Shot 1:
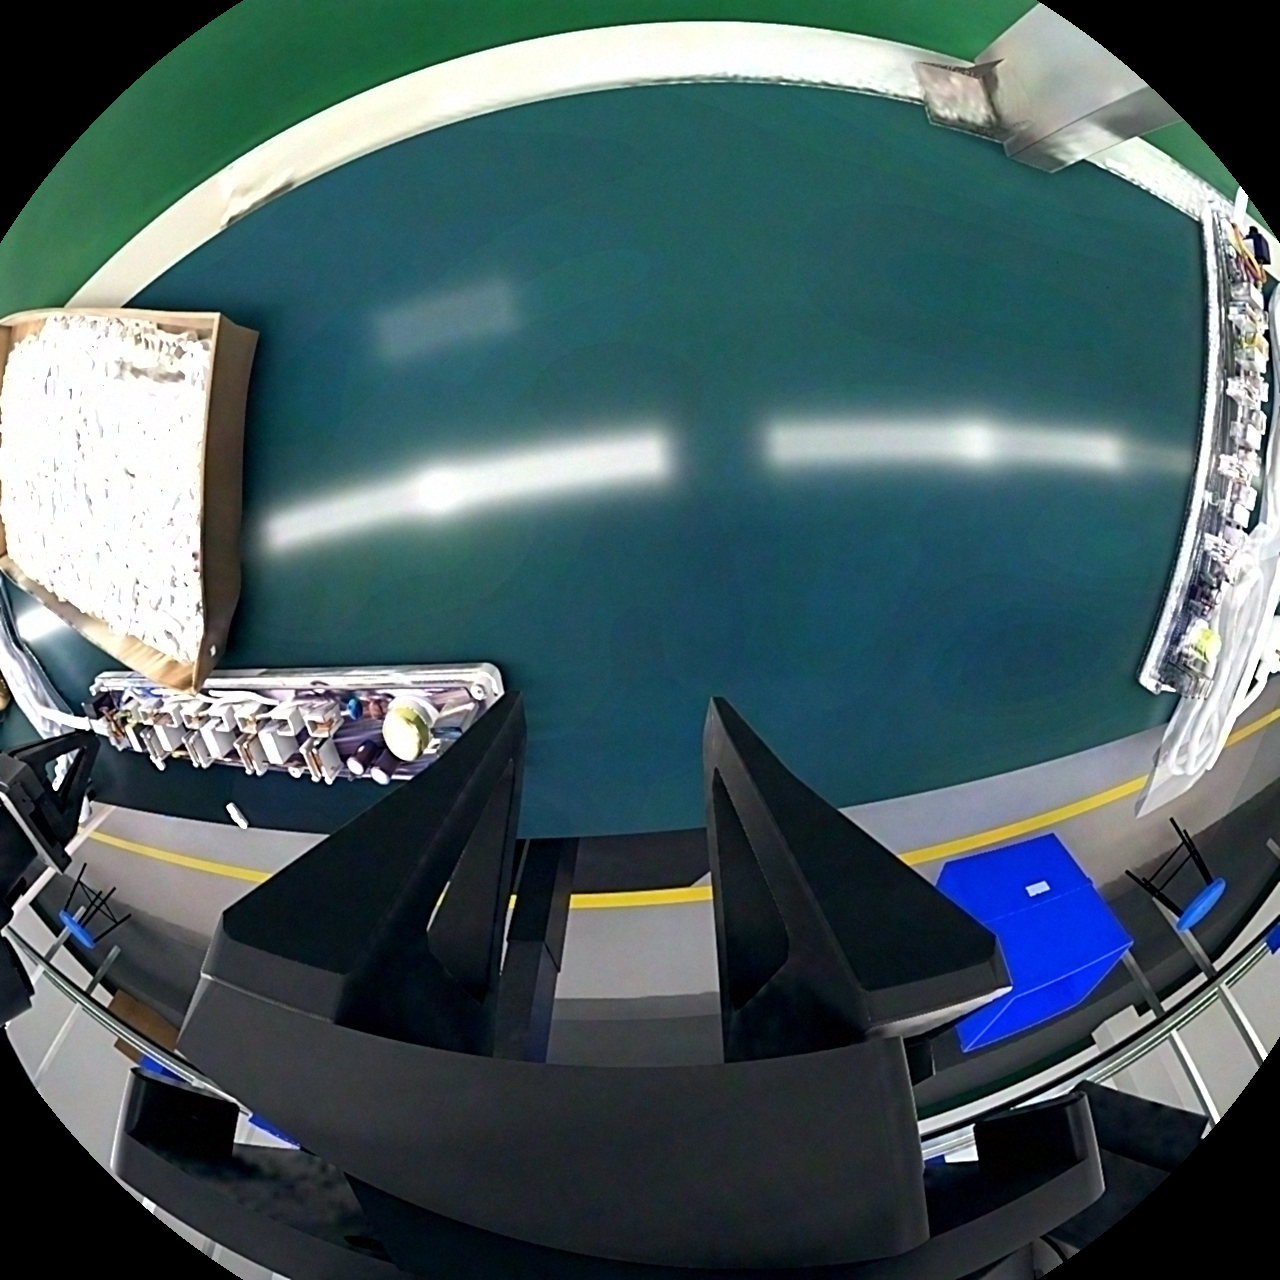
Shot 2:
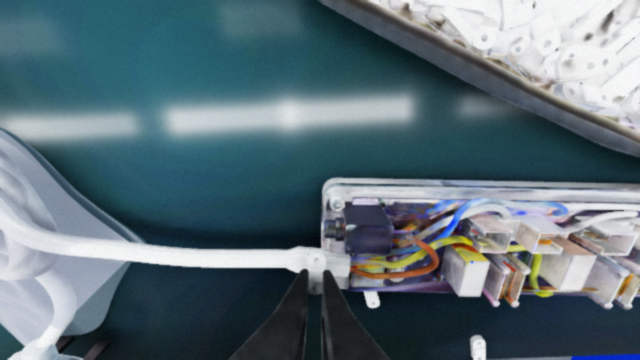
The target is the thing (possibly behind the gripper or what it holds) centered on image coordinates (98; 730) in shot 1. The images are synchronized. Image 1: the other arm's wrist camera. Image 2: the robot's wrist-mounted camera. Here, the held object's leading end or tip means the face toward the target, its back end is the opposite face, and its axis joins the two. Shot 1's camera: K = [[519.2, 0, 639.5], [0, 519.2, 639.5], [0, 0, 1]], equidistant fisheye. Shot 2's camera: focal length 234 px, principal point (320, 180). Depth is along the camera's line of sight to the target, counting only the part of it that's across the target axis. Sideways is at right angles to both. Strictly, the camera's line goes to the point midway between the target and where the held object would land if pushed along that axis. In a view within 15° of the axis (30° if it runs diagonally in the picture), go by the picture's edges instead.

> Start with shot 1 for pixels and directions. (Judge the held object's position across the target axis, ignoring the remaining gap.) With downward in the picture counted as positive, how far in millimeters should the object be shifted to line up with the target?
+3.9 mm
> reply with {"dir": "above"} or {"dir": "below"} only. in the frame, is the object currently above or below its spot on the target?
{"dir": "above"}
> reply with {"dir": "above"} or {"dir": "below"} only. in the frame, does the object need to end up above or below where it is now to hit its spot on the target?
{"dir": "below"}
